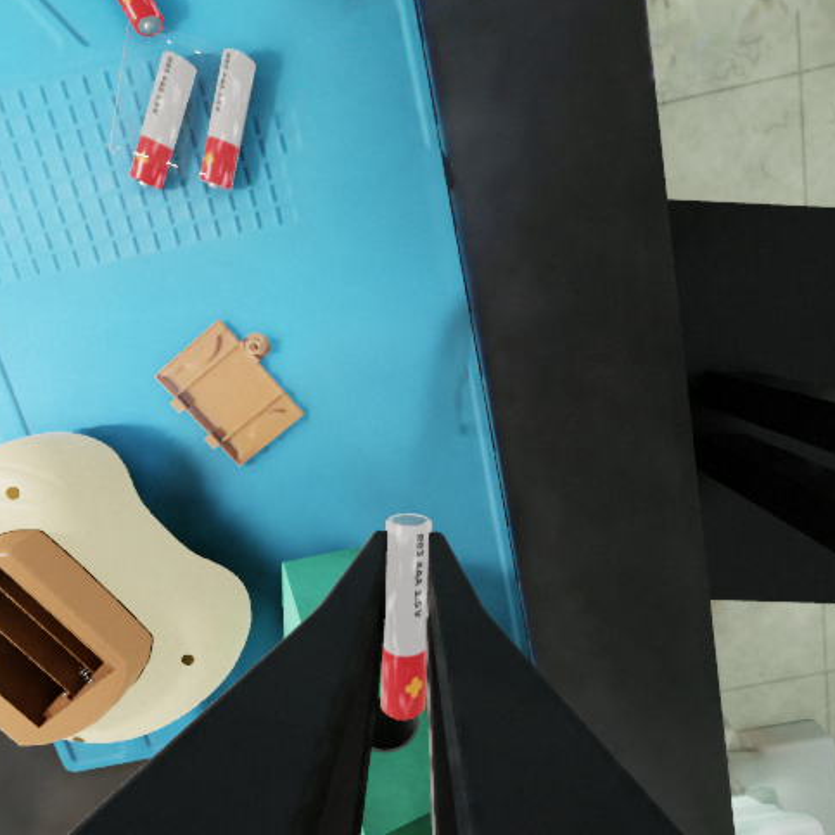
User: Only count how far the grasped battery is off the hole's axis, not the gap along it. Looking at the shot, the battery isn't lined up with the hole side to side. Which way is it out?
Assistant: Right
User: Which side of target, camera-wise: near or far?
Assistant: Near.
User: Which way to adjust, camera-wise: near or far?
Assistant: Far.
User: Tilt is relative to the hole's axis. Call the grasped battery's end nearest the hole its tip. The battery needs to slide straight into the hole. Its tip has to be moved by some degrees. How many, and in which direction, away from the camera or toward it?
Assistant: 10 degrees, away from the camera.
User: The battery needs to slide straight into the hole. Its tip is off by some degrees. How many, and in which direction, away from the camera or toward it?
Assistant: 10 degrees, toward the camera.
